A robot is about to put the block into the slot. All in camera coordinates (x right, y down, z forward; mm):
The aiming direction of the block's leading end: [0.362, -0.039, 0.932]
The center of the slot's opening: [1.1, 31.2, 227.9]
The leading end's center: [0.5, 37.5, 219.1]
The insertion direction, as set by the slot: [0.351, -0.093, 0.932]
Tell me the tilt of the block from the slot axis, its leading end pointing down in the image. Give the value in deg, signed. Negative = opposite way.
3.1

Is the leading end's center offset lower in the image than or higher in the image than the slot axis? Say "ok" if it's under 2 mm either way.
Lower

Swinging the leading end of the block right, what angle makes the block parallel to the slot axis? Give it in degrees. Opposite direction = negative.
-0.7

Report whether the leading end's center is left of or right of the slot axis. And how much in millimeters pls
Right, 2.6 mm
